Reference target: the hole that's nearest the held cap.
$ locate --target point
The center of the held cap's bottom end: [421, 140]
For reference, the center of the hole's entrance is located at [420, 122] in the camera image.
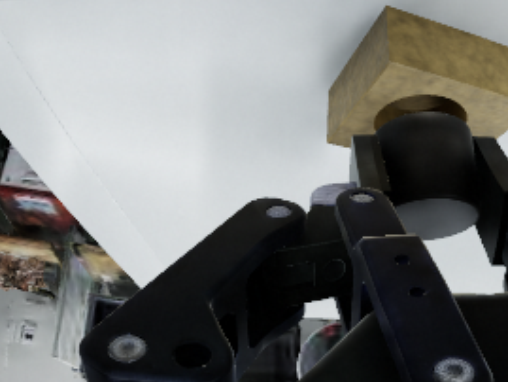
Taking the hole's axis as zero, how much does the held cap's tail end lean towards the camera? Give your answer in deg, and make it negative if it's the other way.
0.7

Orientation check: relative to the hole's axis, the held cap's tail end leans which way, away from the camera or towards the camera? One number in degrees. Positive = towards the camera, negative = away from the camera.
0.7

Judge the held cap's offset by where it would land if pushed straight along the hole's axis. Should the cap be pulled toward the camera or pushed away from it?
pushed

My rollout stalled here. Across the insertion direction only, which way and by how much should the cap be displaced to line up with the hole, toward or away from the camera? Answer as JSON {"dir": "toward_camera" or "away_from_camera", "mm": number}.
{"dir": "away_from_camera", "mm": 14.1}

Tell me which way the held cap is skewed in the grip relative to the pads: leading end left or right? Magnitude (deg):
0.4 degrees right
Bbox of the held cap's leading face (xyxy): [371, 110, 471, 166]
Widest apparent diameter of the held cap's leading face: 101 px
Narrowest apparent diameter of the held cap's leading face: 54 px
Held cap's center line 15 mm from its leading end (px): [425, 185]
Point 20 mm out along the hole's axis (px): [424, 176]
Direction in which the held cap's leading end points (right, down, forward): [0.02, -0.83, 0.56]
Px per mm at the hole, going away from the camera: 1.7

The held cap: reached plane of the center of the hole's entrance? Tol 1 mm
No
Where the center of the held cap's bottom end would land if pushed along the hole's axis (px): [418, 98]
